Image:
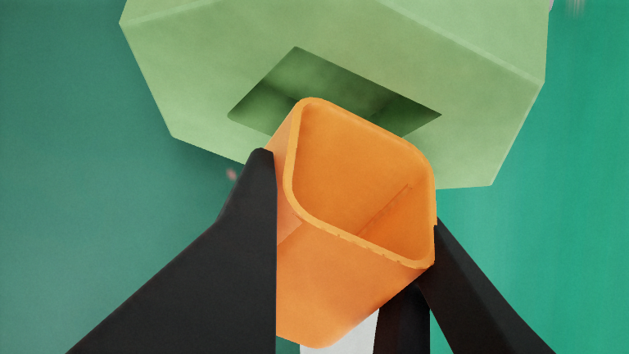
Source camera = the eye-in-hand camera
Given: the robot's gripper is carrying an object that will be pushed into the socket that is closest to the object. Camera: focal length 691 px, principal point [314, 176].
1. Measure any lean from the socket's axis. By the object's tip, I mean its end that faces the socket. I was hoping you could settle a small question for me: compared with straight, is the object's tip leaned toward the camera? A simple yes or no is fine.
No
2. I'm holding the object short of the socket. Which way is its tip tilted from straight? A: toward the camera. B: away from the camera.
B
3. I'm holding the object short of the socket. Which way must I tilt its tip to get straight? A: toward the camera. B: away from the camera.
A
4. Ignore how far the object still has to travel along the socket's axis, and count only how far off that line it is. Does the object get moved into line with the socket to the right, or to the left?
left
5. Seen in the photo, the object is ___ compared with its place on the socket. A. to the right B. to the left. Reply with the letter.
A
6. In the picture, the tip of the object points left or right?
left
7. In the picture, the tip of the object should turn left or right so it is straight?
right
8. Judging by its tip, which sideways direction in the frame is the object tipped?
Left
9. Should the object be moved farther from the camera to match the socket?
No
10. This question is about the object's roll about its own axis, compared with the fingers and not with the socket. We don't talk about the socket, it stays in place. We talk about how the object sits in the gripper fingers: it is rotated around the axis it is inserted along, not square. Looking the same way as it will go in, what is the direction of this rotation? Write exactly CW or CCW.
CW
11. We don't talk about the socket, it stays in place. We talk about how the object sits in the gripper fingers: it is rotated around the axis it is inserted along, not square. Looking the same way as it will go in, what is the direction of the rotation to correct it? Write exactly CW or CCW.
CCW
